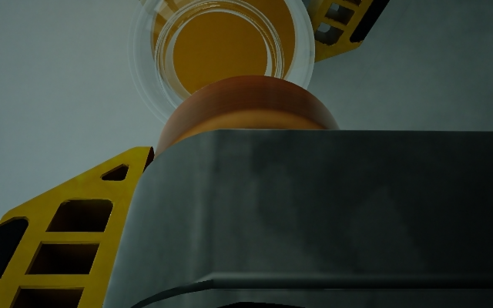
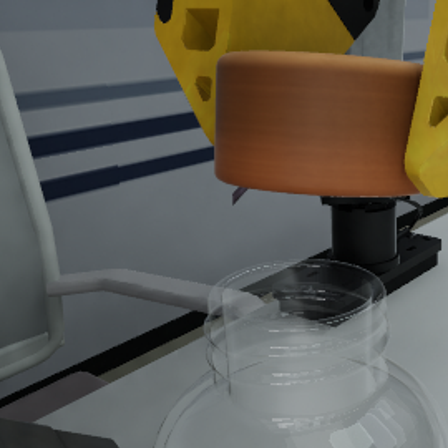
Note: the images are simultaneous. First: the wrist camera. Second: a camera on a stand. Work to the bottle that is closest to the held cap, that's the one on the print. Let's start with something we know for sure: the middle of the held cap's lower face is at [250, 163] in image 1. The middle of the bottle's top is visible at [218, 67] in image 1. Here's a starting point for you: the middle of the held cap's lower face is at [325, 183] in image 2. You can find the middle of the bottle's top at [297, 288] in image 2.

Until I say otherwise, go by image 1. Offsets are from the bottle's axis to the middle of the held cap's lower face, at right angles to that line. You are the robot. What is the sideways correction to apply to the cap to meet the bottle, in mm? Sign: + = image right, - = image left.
-8.7 mm
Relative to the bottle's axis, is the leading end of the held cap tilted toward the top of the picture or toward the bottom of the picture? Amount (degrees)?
Up, 9 degrees
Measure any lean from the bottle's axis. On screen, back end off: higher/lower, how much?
Lower, 9°
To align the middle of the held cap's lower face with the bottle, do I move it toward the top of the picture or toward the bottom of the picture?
Up
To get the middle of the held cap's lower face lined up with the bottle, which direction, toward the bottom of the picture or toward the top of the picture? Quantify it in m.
Up, 0.0233 m
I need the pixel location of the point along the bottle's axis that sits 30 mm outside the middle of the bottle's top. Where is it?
[214, 84]
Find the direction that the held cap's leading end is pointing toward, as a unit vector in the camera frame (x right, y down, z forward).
[-0.04, -0.44, 0.90]
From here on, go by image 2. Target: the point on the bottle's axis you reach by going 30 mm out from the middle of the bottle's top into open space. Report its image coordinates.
[291, 140]
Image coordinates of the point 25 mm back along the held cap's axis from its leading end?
[330, 71]
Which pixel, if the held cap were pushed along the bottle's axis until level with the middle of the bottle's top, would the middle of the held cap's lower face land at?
[327, 247]
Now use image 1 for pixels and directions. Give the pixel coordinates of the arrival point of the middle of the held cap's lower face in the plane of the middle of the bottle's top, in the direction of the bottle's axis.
[249, 147]
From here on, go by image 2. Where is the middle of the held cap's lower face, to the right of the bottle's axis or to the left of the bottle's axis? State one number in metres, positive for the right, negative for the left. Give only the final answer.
0.0068
